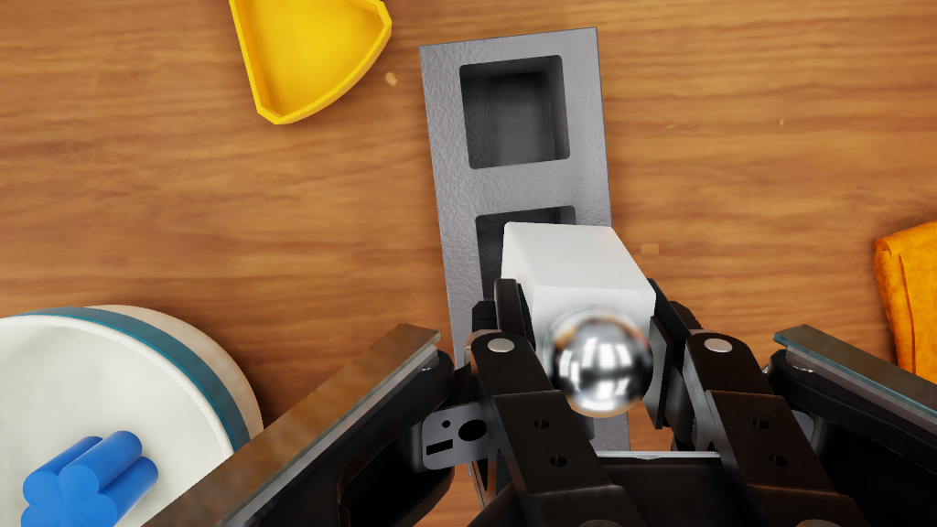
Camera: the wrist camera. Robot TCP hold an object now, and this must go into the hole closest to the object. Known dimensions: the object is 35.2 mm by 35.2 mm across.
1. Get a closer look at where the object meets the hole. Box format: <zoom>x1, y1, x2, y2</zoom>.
<zoom>400, 170, 660, 430</zoom>
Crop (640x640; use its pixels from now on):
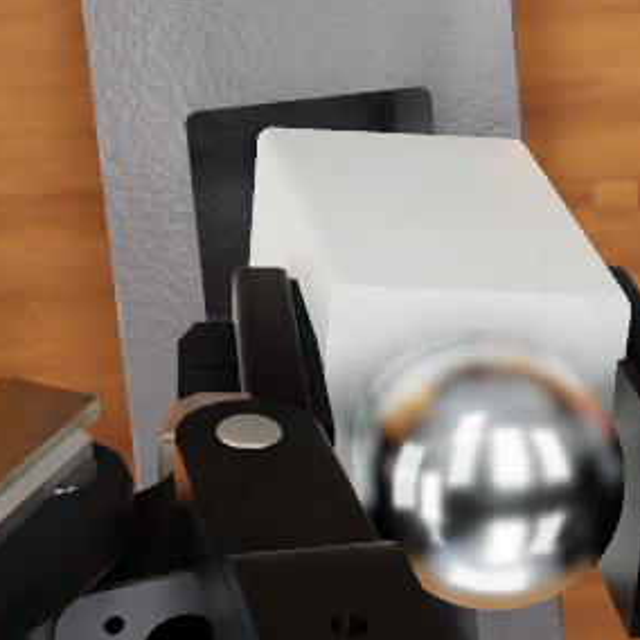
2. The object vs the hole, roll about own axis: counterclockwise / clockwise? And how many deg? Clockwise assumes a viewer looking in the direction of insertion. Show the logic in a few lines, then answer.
Across its leading end, its midline runs from (249, 254) to (511, 266)
Matched to the hole, that would run from (249, 274) to (512, 246)
So it's rolled about 9° clockwise
Final answer: 9° clockwise
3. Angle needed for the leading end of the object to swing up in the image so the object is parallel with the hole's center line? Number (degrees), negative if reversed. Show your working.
Leading end at (380, 260)
50 mm back along its center line: (447, 393)
If it were straight, that would be at (456, 332)
The difference has a component of 62.0 px down in the image
At about 9.54 px/mm, that's 62.0 / 9.54 = 6.5 mm
Its rear end leans asin(6.5 / 50) = 7° that way, so its leading end points up in the image
Final answer: -7
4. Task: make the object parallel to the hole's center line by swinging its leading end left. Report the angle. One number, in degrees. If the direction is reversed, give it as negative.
1
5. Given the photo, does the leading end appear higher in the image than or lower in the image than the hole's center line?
Lower
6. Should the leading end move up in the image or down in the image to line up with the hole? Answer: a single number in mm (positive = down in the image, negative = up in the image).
-2.8
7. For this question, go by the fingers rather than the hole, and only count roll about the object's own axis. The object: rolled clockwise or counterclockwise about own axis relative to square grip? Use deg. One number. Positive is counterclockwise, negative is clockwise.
-3
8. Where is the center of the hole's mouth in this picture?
(319, 221)
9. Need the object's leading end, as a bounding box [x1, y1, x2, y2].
[241, 125, 525, 390]
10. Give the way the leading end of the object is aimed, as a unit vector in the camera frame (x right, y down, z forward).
[-0.01, -0.26, 0.97]
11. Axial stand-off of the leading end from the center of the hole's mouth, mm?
Hard to tell when looking along the axis: roughly 4 to 28 mm. A look from the side would help.
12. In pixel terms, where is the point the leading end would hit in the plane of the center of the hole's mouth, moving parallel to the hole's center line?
(358, 239)
